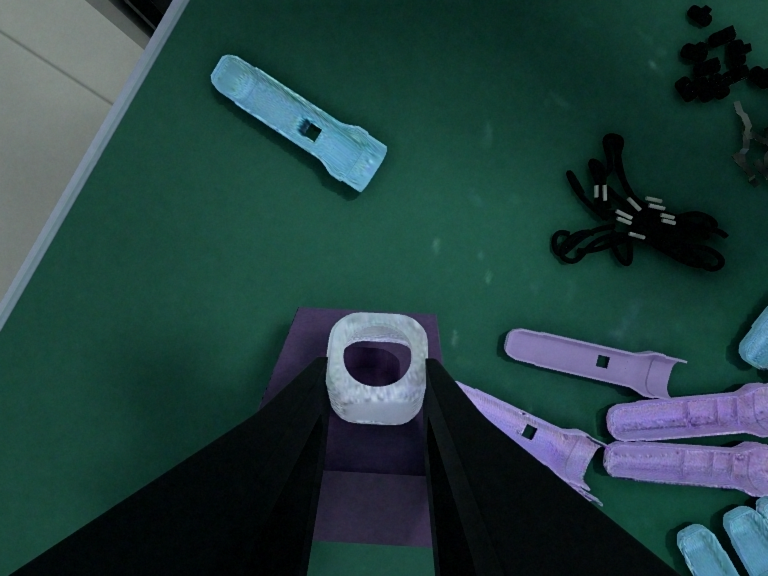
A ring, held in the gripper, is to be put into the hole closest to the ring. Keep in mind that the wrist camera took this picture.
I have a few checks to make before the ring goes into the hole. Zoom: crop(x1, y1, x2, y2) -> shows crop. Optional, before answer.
crop(210, 260, 520, 570)
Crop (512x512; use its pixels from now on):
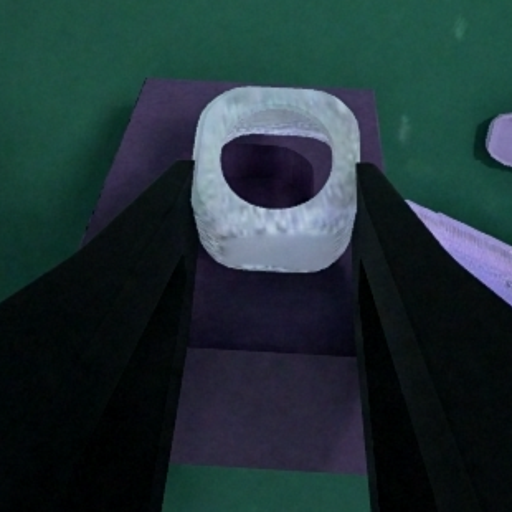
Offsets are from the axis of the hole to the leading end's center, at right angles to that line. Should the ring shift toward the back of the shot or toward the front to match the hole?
Toward the back
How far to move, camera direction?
14.6 mm away from the camera.
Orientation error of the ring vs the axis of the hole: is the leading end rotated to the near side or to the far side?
Far side
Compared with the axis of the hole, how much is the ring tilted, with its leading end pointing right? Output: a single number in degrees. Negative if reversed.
2
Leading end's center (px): [276, 195]
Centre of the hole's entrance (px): [241, 188]
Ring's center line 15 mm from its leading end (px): [276, 155]
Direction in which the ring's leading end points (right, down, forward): [-0.02, 0.59, 0.81]
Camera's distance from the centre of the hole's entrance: 14.4 cm
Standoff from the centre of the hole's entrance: 11.3 mm
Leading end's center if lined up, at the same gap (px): [241, 143]
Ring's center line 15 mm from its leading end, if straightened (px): [279, 125]
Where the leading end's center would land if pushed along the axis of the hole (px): [274, 243]
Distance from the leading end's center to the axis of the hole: 16.0 mm
